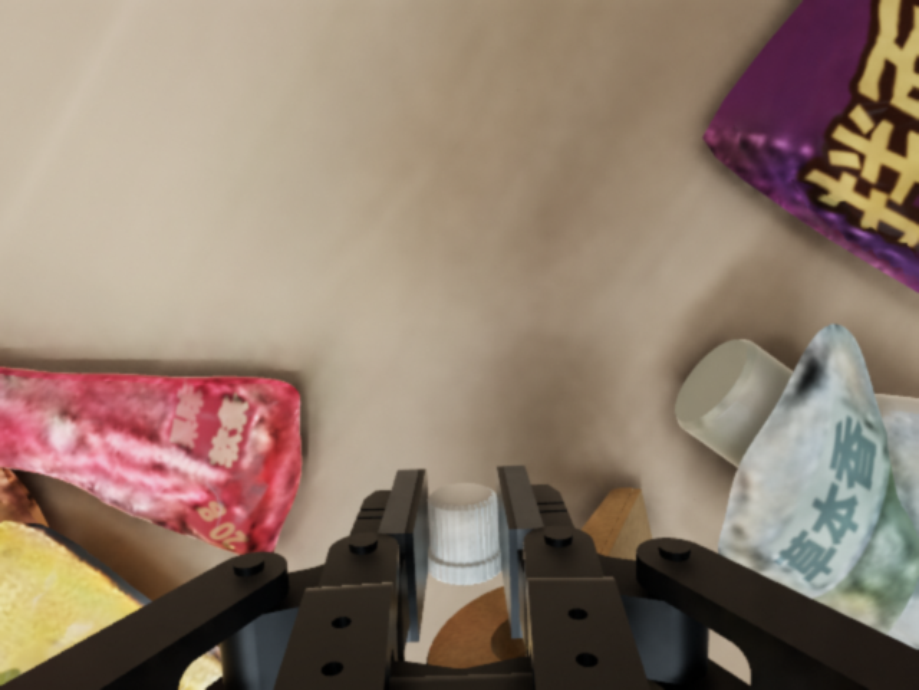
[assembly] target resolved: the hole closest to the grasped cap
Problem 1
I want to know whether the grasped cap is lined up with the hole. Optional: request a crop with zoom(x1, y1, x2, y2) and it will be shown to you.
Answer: zoom(360, 380, 670, 690)
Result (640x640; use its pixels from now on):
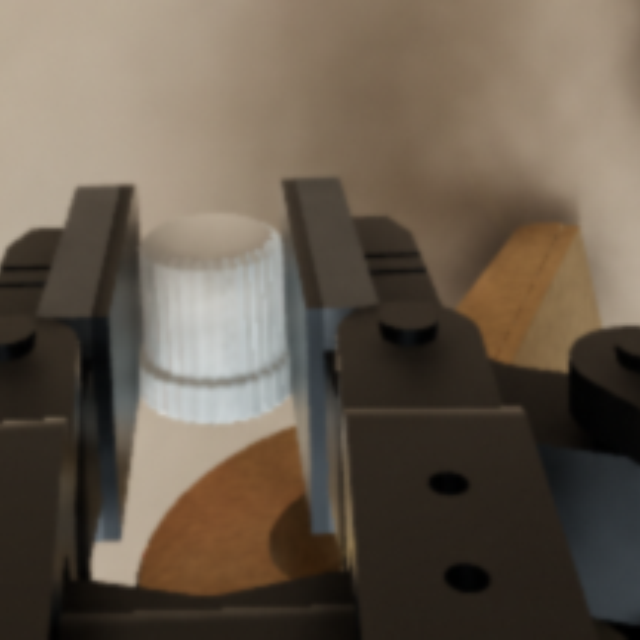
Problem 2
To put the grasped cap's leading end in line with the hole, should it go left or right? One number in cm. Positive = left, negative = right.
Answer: -1.18
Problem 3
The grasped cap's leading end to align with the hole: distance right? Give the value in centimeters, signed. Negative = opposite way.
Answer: 1.18
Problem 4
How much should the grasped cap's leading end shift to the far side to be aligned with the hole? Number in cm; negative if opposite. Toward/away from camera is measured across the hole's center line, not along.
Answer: 0.30
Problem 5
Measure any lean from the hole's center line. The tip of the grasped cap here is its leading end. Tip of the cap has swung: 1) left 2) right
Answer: 1
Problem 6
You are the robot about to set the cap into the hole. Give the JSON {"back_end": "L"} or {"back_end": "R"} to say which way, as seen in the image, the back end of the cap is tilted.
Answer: {"back_end": "R"}
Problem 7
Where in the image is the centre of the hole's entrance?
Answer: (358, 526)
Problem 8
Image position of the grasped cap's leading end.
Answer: (216, 387)
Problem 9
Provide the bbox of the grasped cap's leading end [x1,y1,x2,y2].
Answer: [137, 351, 296, 428]
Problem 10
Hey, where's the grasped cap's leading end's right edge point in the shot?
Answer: (297, 381)
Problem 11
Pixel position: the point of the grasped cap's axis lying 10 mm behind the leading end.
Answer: (213, 303)
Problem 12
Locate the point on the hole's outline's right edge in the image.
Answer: (448, 501)
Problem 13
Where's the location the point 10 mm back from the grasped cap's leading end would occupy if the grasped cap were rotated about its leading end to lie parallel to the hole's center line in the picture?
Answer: (195, 306)
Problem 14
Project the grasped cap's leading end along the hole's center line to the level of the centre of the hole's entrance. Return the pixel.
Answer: (265, 568)
